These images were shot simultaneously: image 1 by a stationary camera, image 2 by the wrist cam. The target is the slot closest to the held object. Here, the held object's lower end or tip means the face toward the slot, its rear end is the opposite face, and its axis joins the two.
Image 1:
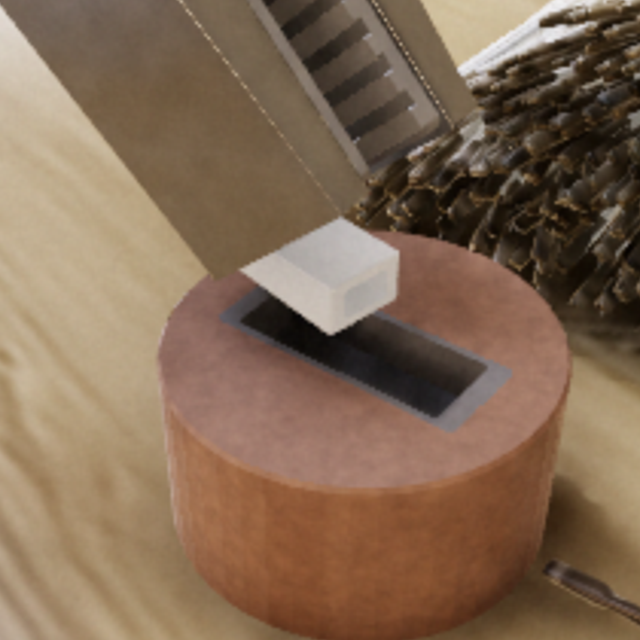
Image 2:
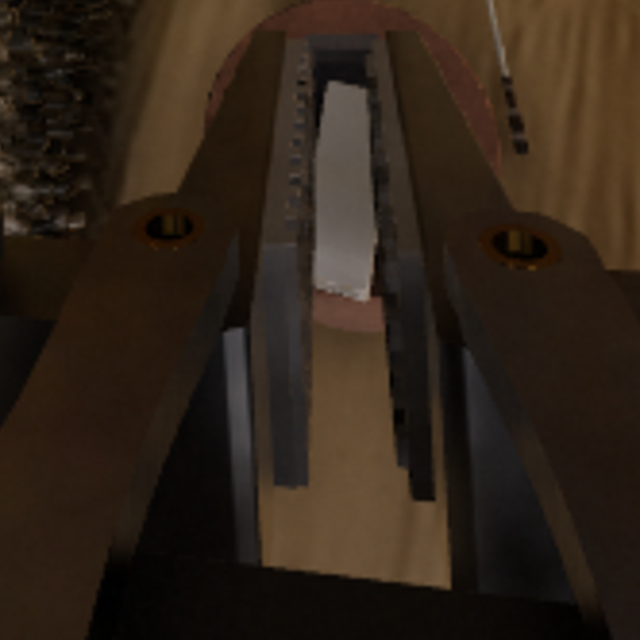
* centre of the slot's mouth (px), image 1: [359, 343]
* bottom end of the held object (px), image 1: [286, 264]
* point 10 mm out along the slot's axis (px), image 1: [361, 272]
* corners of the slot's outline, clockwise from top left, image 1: [237, 321], [293, 278], [490, 366], [435, 418]
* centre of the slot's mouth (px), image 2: [346, 132]
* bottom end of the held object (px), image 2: [347, 191]
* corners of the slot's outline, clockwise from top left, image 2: [310, 48], [373, 48], [387, 229], [315, 226]
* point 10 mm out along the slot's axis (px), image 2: [343, 111]
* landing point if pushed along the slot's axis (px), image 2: [349, 204]
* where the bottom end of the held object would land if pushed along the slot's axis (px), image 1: [287, 309]
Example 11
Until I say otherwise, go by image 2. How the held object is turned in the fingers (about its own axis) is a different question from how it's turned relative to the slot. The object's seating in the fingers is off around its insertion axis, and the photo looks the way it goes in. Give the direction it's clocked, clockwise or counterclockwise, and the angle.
clockwise, 12°
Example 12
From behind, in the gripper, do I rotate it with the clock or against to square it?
against
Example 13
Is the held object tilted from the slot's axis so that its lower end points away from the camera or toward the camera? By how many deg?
0 deg
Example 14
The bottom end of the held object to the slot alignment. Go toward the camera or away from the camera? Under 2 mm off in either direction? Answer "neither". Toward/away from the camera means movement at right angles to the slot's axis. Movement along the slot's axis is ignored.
away
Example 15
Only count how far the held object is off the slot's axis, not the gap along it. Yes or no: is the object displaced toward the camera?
Yes
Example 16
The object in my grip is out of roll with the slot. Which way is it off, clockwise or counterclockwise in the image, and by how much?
Clockwise, by 12°.
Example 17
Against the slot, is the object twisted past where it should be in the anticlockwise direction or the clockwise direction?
clockwise
